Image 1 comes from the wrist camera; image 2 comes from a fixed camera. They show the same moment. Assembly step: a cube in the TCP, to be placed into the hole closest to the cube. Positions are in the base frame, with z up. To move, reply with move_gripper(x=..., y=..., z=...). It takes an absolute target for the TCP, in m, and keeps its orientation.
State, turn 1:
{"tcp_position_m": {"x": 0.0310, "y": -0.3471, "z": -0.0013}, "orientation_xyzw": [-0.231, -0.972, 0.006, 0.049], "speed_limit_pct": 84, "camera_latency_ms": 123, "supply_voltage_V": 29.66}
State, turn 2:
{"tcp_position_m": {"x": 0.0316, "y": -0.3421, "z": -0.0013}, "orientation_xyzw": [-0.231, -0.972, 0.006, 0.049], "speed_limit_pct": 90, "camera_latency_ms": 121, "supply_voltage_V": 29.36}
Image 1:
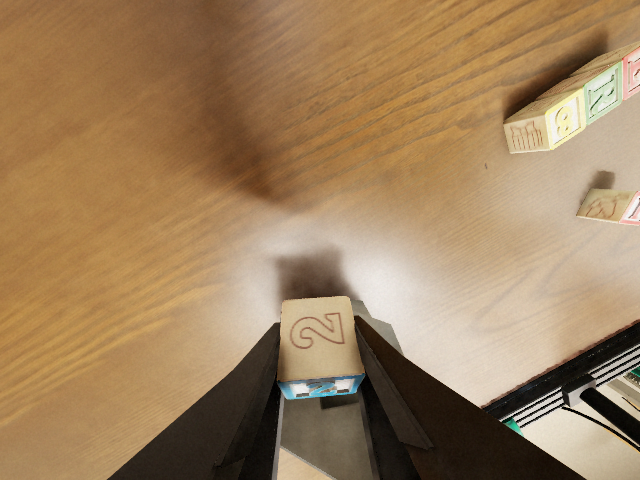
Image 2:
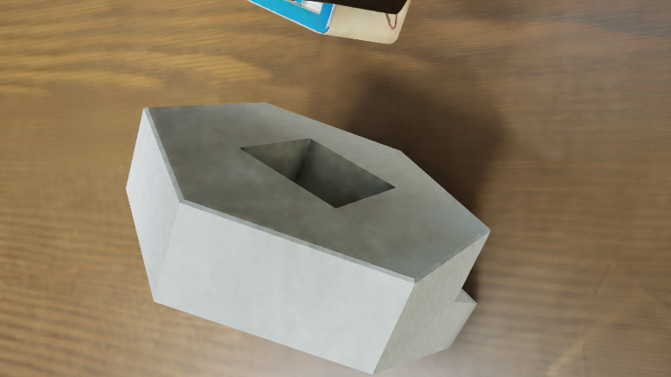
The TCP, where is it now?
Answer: {"x": 0.0316, "y": -0.3421, "z": -0.0013}
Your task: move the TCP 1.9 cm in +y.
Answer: move_gripper(x=0.0316, y=-0.3231, z=-0.0013)
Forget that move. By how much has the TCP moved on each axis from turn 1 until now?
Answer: {"x": 0.0006, "y": 0.0050, "z": 0.0000}
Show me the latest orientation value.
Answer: [-0.231, -0.972, 0.006, 0.049]
